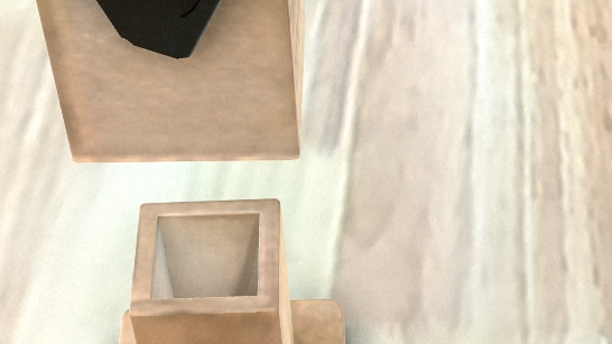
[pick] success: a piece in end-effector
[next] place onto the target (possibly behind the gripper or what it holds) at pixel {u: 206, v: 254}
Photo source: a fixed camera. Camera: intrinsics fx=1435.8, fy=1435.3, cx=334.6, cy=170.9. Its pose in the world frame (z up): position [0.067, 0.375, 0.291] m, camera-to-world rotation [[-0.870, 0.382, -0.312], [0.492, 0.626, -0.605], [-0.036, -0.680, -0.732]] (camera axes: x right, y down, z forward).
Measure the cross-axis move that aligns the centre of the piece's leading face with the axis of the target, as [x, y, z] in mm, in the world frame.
[7.8, 13.9, 0.0]

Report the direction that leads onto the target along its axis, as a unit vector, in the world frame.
[0.00, 0.00, -1.00]

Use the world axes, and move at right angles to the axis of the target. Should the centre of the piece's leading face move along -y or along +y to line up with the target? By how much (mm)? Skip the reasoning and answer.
+y, 13.9 mm

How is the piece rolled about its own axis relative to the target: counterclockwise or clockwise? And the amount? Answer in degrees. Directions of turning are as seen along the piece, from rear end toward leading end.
Clockwise, 1.4 degrees

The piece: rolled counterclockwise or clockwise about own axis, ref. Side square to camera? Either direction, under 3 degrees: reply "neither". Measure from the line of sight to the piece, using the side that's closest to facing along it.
Clockwise

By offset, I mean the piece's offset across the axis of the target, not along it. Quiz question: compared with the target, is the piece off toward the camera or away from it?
Away from it

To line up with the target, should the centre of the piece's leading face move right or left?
Left

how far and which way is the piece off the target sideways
2.8 mm right

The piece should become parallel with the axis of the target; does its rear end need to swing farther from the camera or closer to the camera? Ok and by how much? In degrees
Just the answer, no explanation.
Closer, 0.3 degrees

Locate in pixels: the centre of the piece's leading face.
(194, 86)

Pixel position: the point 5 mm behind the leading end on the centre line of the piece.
(191, 68)

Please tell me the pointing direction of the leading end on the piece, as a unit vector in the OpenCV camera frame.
[0.03, 0.69, 0.73]

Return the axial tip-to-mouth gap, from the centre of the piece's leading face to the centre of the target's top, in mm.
33.6 mm

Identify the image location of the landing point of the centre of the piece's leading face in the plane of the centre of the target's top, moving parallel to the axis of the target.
(211, 198)
